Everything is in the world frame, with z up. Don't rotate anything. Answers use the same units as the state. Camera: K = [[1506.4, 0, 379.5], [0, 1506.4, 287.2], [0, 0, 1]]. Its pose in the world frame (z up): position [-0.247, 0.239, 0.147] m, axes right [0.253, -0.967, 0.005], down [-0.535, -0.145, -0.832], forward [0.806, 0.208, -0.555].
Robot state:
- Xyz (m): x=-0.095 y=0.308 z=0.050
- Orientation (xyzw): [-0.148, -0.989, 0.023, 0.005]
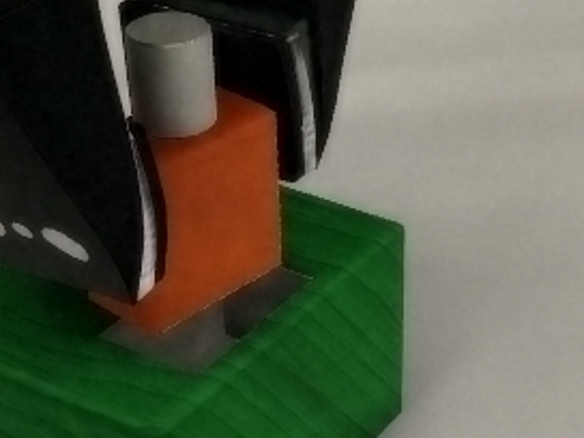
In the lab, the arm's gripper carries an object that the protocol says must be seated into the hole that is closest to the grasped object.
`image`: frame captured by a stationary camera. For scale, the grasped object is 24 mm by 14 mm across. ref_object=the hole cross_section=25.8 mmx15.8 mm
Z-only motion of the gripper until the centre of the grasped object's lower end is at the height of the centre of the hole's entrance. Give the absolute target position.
x=-0.095 y=0.308 z=0.046
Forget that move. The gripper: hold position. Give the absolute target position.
x=-0.095 y=0.308 z=0.050
